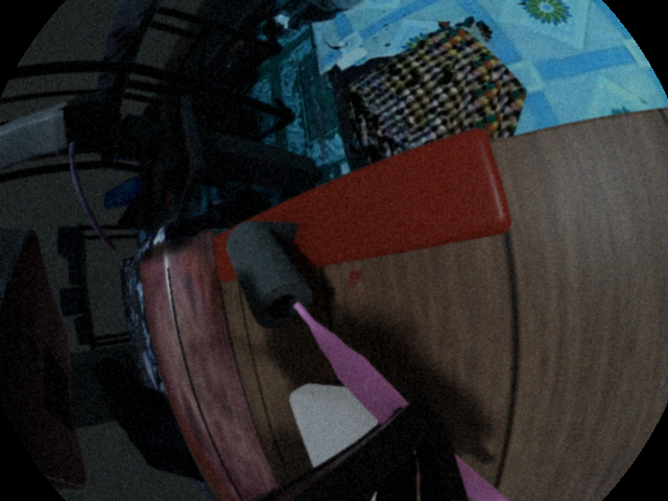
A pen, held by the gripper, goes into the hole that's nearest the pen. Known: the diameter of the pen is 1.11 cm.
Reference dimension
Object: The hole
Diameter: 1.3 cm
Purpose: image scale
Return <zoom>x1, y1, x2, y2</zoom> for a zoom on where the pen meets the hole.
<zoom>230, 250, 370, 390</zoom>
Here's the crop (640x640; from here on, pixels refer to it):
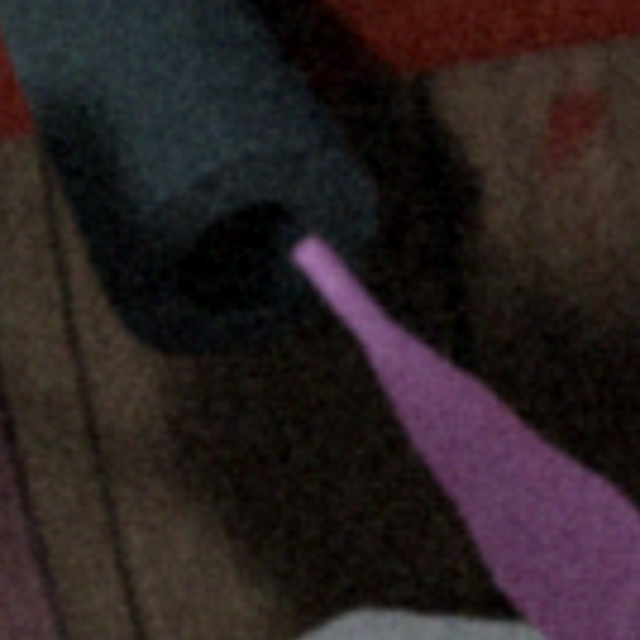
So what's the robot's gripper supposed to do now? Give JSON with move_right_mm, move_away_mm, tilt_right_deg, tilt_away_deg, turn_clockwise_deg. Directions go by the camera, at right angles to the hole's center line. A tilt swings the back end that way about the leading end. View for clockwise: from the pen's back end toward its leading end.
{"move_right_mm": -4.5, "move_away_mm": 3.2, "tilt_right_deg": -7, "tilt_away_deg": -13, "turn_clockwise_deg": 0}
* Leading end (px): (307, 247)
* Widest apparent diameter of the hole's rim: 153 px
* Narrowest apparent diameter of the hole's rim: 95 px
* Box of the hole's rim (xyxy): [178, 201, 319, 313]
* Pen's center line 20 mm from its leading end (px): (467, 437)
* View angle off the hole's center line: 52 degrees
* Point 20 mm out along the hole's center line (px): (359, 443)
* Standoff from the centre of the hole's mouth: 4 mm
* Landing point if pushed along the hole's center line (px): (284, 212)
